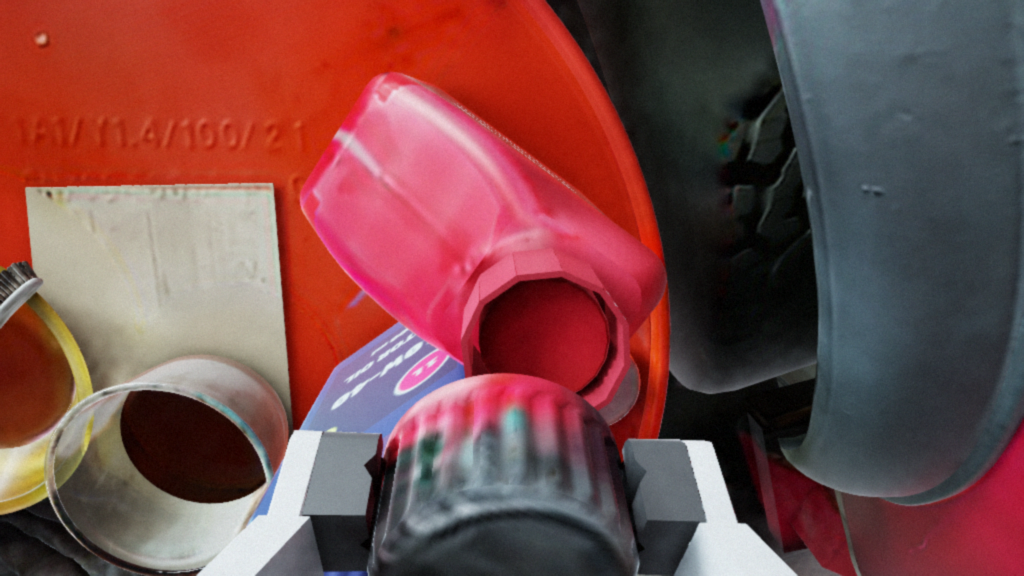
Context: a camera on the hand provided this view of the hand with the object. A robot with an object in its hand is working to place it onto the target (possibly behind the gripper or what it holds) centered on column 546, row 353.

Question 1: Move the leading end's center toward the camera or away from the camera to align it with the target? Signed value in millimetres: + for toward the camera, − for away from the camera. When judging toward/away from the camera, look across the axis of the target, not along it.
11.7

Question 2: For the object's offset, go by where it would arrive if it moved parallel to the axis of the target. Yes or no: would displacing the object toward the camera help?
Yes

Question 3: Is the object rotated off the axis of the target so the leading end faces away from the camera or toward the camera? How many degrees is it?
toward, 9 degrees

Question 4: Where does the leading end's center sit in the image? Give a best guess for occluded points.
(501, 473)

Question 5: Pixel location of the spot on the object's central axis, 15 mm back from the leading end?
(503, 535)

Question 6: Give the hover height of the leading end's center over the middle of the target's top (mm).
27.1 mm

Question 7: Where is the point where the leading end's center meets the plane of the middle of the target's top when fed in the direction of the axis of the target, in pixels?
(498, 408)

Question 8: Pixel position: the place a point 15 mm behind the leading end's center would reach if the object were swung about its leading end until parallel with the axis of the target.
(504, 523)
